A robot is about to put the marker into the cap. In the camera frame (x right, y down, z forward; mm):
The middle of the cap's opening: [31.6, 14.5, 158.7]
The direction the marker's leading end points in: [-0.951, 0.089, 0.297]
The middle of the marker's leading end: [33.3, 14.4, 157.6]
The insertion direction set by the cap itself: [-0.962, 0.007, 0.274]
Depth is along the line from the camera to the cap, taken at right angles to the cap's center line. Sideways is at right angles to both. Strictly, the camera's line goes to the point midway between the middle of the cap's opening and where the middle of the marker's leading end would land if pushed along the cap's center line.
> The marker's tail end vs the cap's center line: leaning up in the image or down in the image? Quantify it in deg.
up, 5°
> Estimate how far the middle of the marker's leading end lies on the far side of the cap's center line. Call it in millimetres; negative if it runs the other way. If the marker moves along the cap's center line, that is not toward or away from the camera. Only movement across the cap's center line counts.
-0.5
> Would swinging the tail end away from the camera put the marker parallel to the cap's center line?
yes
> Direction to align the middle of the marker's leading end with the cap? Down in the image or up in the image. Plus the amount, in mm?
down, 0.1 mm
